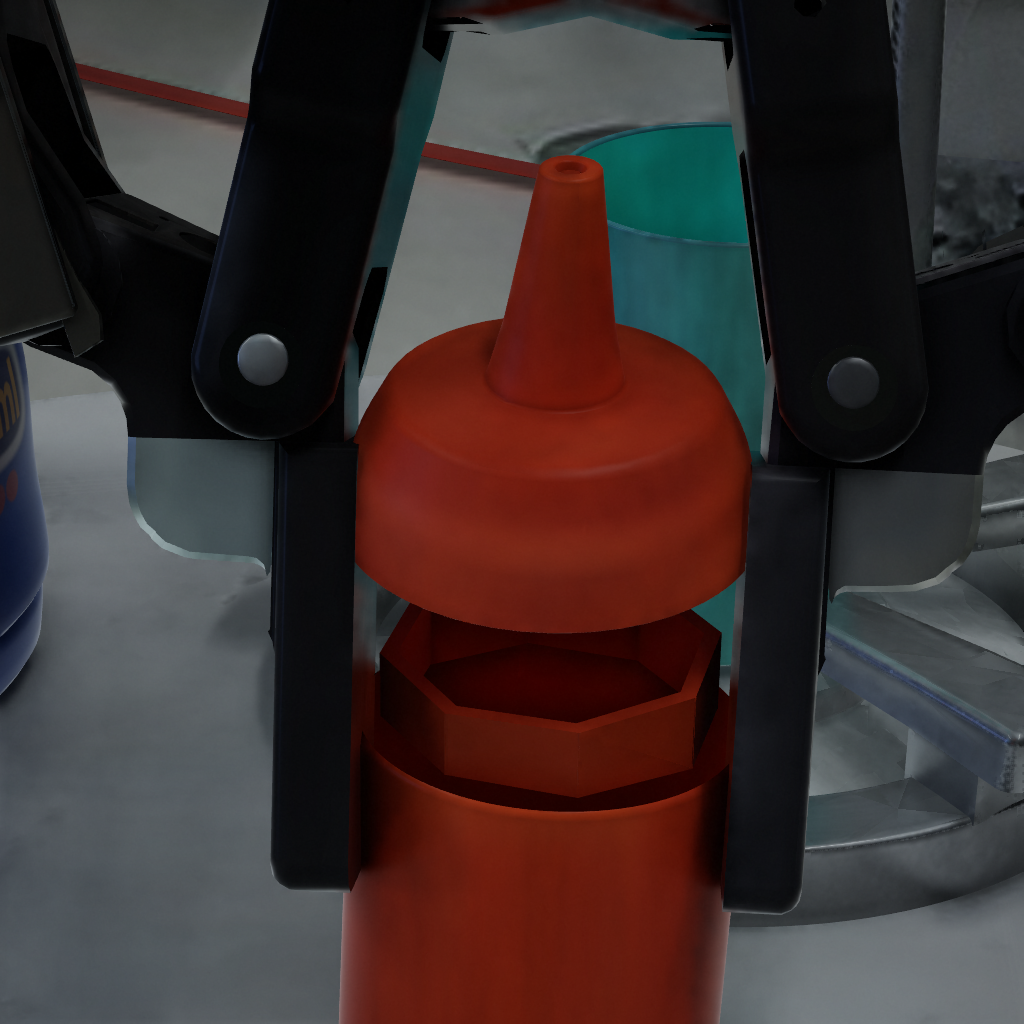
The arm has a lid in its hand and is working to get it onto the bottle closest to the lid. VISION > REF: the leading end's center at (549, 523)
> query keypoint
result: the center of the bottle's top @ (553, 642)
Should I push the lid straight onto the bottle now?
Not yet. Tilt the lid's back end 4° away from the viewer, pivoting on its leading end. Then guide it straight on.
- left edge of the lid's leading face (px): (338, 519)
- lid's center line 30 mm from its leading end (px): (554, 197)
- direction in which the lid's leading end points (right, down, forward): [-0.01, 0.85, 0.52]
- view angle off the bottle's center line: 60°
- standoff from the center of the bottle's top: 12 mm
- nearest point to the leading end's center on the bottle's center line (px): (555, 523)
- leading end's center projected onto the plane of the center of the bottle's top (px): (546, 643)
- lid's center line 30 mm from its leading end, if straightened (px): (555, 187)
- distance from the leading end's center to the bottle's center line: 1 mm
